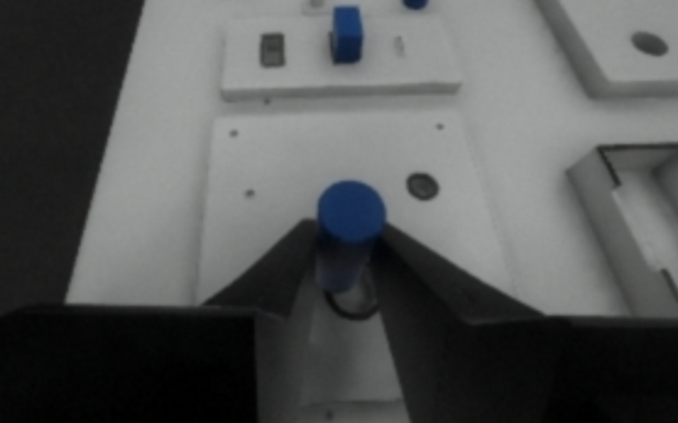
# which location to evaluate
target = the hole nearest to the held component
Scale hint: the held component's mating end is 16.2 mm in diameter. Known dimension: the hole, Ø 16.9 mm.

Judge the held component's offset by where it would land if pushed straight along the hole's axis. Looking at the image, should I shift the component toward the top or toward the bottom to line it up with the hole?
Shift it toward the bottom of the image.
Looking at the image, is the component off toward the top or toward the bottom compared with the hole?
It's off toward the top of the image.
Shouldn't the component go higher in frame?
No
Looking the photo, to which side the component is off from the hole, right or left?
Left
